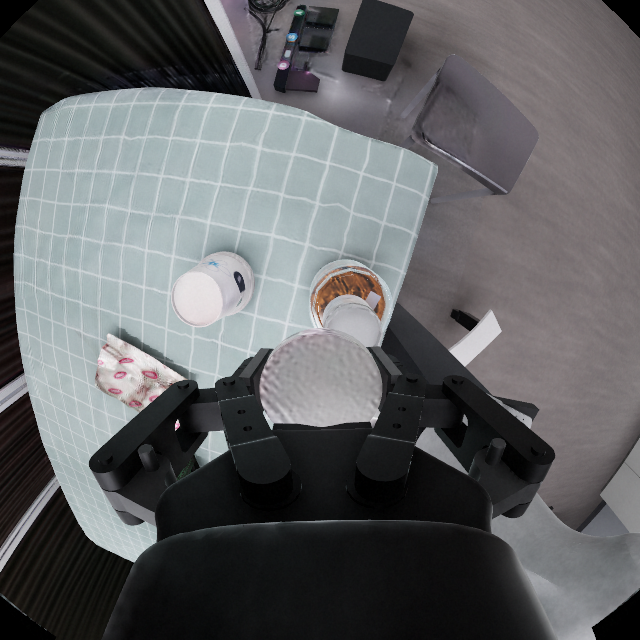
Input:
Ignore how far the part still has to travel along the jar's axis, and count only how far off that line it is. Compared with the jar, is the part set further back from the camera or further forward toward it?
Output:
Further forward

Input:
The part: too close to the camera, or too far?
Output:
Too close

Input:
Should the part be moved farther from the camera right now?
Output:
Yes

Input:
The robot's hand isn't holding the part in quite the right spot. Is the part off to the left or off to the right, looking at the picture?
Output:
It's off to the left.

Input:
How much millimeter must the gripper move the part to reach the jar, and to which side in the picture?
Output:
25.2 mm to the right

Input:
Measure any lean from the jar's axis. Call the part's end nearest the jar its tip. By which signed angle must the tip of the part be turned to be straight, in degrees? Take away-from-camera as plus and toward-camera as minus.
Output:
-5°
